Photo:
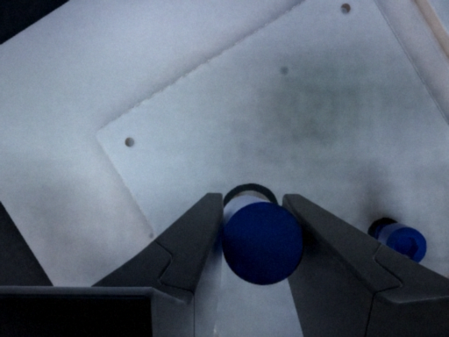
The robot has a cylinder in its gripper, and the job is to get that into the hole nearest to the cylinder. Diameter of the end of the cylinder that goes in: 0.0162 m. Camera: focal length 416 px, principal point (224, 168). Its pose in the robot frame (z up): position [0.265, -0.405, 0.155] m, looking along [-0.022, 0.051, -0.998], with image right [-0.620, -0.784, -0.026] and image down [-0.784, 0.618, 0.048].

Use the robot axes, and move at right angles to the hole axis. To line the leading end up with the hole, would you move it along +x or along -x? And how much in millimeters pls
-x, 1.9 mm
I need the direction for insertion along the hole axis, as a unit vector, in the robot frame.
[0.00, 0.00, -1.00]
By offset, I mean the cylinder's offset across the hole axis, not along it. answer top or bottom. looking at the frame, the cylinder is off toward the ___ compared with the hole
top
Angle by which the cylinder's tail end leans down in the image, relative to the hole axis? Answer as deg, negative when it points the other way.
-5.1
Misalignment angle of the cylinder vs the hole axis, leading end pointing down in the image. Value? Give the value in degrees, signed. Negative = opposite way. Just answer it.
5.1
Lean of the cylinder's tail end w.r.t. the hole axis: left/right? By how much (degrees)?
Right, 2.1 degrees
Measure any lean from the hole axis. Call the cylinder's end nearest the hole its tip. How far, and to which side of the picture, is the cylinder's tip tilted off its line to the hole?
2.1° to the left
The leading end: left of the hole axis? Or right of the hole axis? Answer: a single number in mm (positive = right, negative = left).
-1.7
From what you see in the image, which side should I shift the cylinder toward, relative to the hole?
The right
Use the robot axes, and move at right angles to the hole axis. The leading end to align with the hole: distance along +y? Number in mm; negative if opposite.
-0.7
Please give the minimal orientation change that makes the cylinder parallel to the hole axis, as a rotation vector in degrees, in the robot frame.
[-5, -3, 0]
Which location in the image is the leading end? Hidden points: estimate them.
(246, 220)
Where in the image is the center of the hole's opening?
(249, 214)
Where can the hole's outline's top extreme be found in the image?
(249, 190)
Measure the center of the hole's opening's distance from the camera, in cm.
15.2 cm
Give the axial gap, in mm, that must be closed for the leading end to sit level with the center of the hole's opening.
Hard to tell from nearly end-on: probably 16 to 32 mm. A look from the side would settle it.
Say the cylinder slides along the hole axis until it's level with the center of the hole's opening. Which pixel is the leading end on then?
(245, 211)
